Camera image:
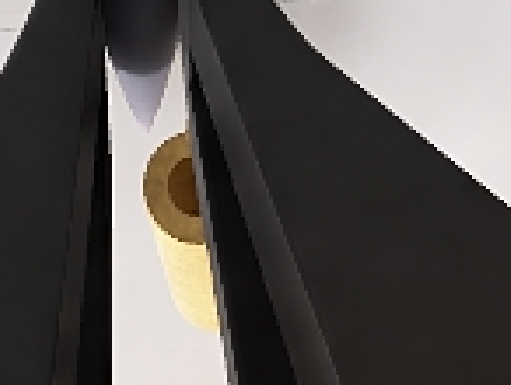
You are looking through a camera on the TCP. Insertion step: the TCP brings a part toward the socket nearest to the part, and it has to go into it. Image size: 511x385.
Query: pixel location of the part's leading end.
(145, 131)
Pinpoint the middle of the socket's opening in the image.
(196, 185)
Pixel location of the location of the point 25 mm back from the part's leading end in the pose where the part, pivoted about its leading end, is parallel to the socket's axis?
(123, 43)
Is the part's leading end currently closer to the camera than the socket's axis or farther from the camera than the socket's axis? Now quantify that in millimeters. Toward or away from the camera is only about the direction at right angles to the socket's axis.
Farther, 2.8 mm
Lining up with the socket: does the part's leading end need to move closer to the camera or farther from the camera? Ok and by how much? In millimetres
Closer, 2.8 mm
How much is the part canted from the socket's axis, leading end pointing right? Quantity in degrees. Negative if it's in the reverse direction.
-6
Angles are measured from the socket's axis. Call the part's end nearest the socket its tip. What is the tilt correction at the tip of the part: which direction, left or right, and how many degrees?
Right, 6°
